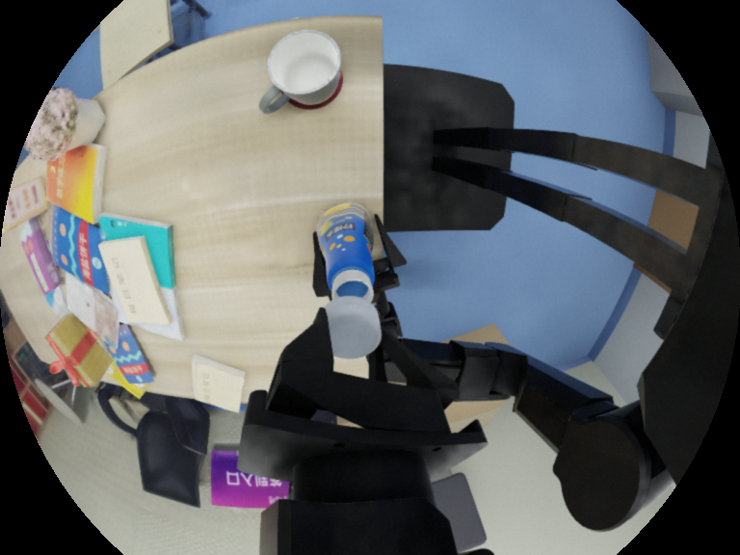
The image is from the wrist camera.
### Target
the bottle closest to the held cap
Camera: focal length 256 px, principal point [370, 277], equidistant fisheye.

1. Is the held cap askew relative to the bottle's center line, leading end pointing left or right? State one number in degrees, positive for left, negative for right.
-1

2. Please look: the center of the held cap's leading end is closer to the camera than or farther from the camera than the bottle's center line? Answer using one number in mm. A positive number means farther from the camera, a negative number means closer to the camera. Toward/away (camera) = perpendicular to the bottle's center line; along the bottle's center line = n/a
-7

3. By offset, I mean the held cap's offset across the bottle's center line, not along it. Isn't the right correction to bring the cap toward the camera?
No
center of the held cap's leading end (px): [349, 319]
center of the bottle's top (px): [353, 296]
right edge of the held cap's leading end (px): [378, 316]
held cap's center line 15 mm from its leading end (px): [350, 334]
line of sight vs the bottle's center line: 34°
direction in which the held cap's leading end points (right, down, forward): [-0.11, -0.50, 0.86]
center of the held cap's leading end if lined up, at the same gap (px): [356, 326]
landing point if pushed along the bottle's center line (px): [346, 289]
